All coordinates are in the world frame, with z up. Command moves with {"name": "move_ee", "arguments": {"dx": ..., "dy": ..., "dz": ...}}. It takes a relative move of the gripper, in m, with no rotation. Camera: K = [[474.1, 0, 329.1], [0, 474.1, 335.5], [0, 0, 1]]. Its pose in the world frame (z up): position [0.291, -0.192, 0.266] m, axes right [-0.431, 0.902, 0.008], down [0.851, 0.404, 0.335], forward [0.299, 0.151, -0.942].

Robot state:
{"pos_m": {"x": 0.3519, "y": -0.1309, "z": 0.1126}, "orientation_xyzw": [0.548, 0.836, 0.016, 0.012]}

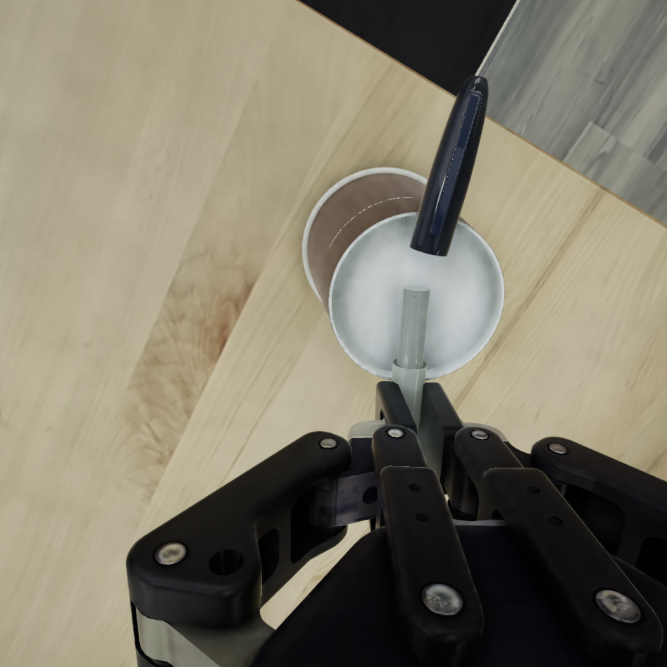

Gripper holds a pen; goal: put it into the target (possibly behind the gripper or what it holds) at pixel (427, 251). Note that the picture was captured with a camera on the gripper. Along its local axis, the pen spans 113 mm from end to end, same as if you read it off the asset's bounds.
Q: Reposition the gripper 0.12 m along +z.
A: {"name": "move_ee", "arguments": {"dx": 0.0000, "dy": 0.0000, "dz": 0.1200}}
